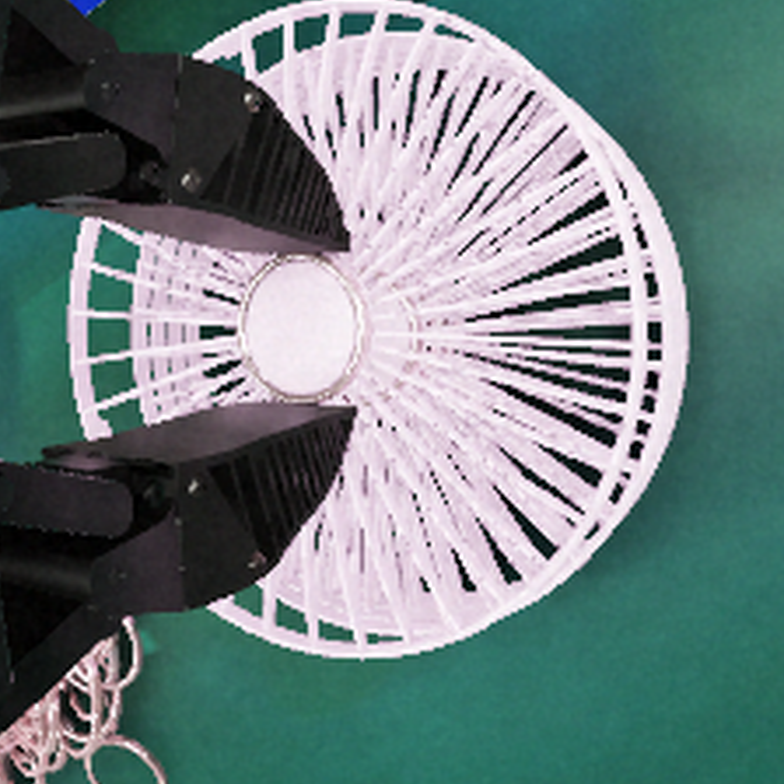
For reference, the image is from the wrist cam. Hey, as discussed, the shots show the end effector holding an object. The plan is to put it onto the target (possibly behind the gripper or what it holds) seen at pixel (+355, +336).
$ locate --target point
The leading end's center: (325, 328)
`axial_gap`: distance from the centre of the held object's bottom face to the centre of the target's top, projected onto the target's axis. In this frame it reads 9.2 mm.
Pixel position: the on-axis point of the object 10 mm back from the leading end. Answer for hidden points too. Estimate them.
(302, 328)
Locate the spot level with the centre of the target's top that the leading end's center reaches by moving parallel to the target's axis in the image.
(345, 327)
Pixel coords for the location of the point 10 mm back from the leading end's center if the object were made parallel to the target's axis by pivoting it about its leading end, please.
(302, 328)
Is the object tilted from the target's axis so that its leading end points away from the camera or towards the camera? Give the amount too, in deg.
Away, 0.2°
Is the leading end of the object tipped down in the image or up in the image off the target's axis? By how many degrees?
Down, 0.6°
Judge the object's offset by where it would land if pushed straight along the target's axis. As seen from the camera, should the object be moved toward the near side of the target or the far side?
near
